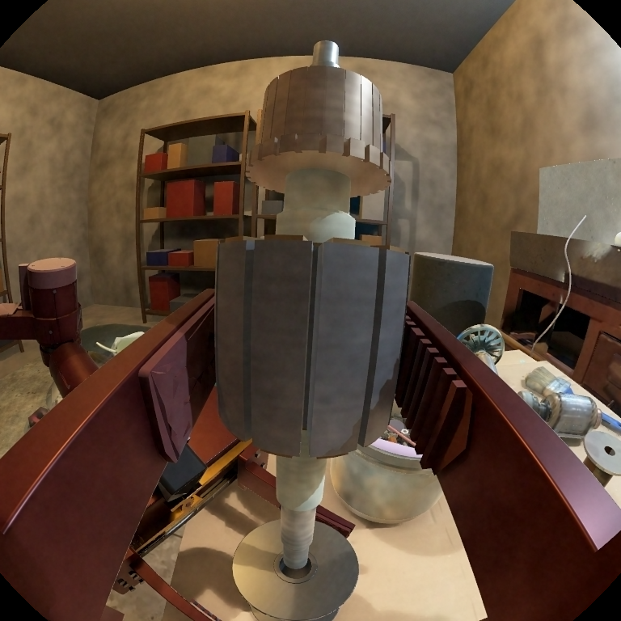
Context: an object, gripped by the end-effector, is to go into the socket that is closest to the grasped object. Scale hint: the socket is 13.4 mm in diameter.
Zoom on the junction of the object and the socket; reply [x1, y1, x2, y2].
[250, 490, 350, 590]
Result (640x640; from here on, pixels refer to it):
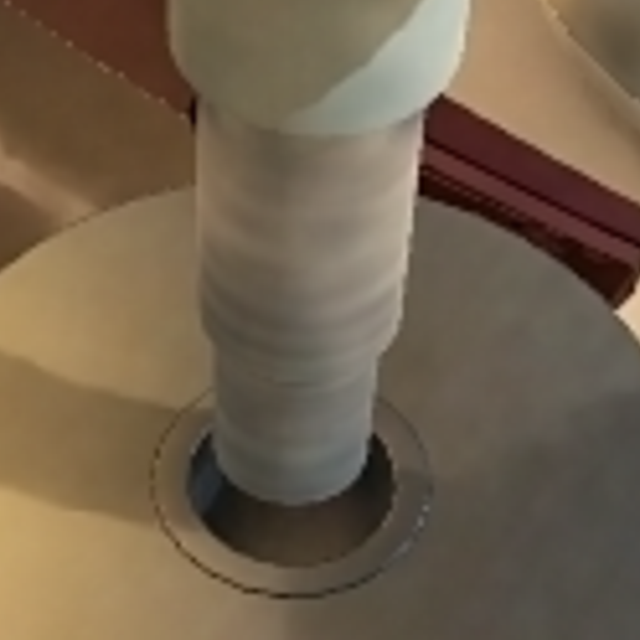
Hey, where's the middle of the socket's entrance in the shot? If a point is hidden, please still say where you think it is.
(291, 479)
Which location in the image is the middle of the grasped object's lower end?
(290, 452)
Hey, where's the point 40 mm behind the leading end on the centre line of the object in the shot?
(312, 93)
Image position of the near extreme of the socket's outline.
(289, 564)
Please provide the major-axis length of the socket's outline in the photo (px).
204 px
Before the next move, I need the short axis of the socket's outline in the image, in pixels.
164 px
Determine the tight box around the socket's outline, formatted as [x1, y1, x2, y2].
[189, 398, 394, 564]
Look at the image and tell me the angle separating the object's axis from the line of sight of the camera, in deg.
30°
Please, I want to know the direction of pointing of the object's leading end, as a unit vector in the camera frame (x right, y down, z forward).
[-0.06, 0.99, 0.14]
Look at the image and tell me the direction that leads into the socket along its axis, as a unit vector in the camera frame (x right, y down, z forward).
[-0.05, 0.96, 0.29]
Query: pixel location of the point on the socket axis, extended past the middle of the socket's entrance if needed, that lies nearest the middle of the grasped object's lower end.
(292, 453)
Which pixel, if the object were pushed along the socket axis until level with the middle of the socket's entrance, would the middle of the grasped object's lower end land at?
(289, 479)
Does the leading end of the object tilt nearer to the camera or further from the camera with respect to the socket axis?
Nearer
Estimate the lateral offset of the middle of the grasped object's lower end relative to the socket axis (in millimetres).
0.1 mm
